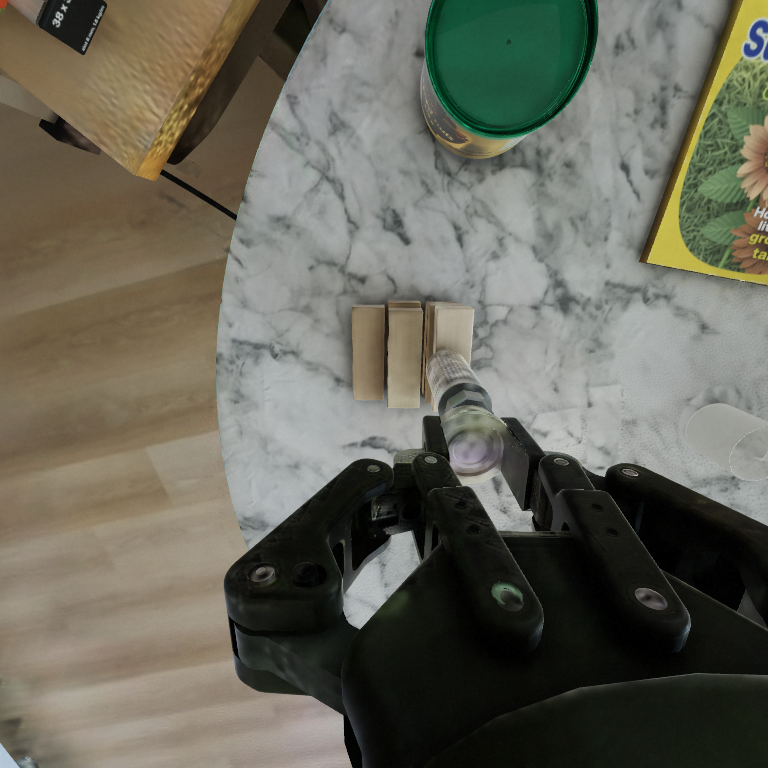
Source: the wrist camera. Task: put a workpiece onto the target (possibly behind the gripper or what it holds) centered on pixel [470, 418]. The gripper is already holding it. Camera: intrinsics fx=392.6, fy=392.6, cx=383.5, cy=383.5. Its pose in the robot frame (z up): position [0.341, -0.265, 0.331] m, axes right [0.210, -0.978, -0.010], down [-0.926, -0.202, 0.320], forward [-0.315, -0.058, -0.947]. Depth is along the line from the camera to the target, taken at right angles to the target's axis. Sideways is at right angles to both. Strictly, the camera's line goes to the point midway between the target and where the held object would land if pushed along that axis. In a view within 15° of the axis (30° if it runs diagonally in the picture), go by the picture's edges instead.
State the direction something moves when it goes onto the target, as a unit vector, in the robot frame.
[0.00, 0.00, -1.00]
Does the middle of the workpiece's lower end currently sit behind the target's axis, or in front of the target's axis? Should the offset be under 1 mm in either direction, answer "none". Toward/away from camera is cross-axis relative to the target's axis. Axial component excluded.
In front
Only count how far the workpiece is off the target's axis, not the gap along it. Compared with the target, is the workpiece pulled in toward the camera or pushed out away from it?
Pulled in
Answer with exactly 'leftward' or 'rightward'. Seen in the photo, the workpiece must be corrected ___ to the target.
rightward
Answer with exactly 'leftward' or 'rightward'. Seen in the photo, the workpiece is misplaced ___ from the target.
leftward
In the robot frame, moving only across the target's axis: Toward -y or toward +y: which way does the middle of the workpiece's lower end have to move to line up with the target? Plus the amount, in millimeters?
7.4 mm -y
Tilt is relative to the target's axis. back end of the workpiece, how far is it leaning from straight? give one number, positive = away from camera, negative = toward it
+7°
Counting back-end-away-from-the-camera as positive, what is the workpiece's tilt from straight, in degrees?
7 degrees
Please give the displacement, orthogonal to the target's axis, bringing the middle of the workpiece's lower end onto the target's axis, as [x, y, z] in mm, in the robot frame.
[-1.7, -7.4, 0.0]
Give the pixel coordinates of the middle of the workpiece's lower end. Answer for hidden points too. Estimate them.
(465, 433)
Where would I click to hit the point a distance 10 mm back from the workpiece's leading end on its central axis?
(469, 446)
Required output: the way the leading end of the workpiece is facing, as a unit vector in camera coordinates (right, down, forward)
[0.01, -0.45, 0.89]
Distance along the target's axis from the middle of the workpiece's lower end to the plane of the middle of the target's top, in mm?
23.5 mm
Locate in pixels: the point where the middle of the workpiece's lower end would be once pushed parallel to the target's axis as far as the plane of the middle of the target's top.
(456, 412)
